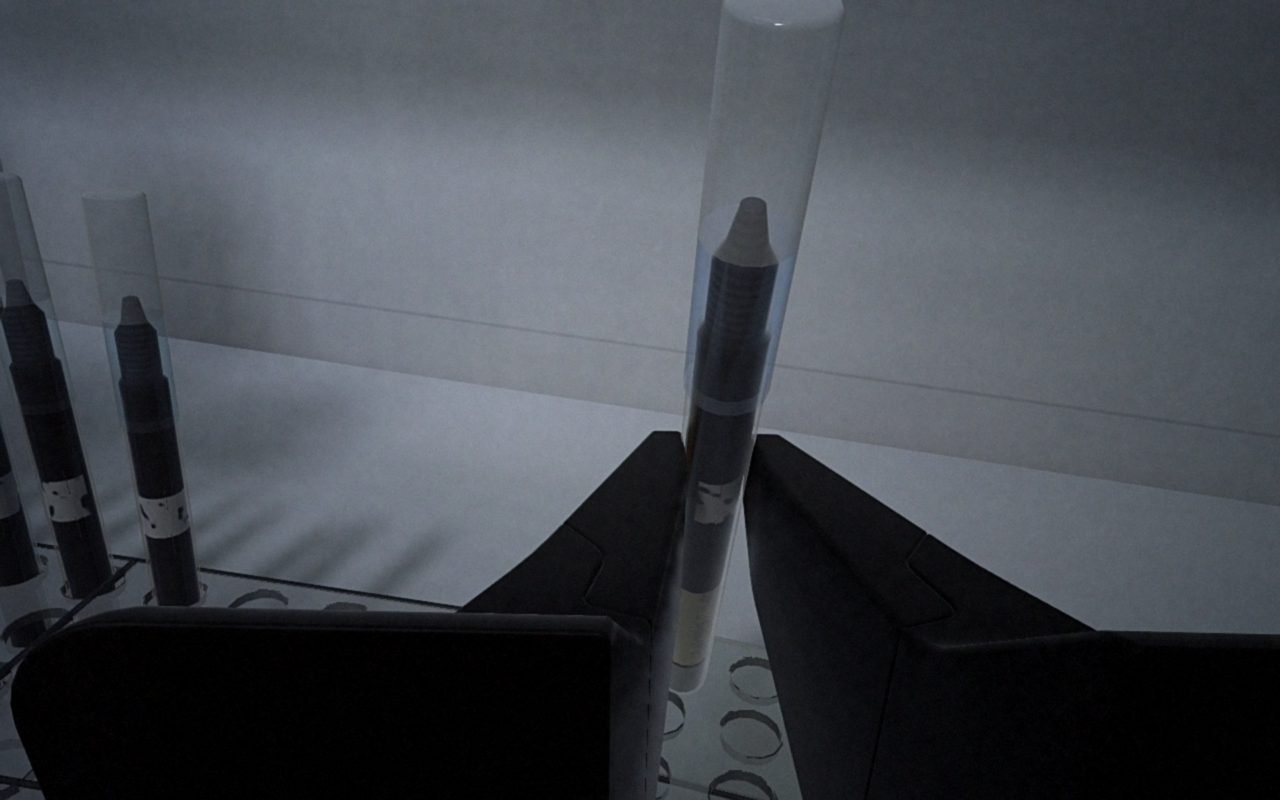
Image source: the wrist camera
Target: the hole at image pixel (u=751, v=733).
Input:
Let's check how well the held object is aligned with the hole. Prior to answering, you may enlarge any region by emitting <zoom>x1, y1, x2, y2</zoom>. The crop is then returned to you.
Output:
<zoom>510, 460, 850, 800</zoom>
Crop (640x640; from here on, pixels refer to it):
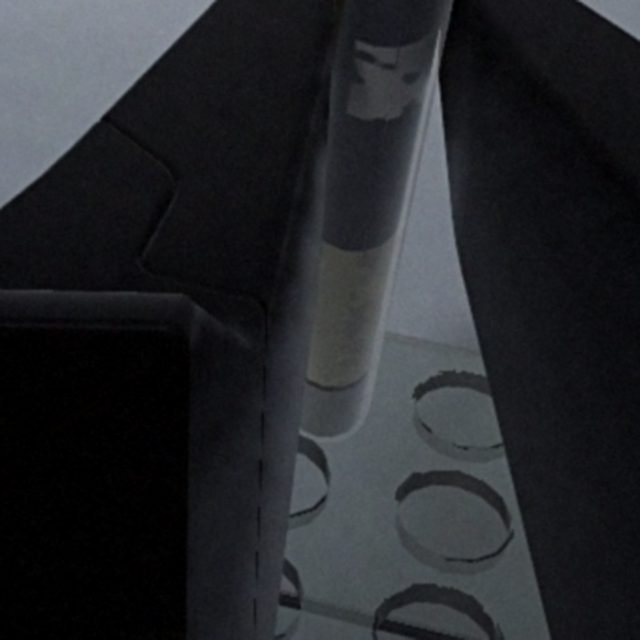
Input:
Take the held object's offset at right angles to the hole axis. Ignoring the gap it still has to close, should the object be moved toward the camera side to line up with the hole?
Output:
Yes
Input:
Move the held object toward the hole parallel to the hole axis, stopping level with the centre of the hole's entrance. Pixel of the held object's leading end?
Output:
x=320, y=437
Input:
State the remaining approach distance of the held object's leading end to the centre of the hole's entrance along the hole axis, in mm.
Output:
5.3 mm
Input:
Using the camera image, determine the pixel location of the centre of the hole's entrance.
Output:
x=453, y=513
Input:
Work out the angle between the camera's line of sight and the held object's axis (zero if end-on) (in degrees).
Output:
23°
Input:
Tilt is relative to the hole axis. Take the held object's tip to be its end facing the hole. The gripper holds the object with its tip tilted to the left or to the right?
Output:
The tip is tilted to the left.
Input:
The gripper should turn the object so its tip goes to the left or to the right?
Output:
So the tip goes to the right.
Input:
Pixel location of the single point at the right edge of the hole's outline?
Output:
x=511, y=525
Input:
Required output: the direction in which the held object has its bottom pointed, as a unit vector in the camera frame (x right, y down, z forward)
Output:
[-0.02, 0.66, 0.75]
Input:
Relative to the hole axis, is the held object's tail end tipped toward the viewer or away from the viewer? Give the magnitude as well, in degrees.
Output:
toward, 25°
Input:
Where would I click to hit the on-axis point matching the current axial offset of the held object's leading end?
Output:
x=460, y=474
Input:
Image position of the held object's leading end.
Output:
x=324, y=398
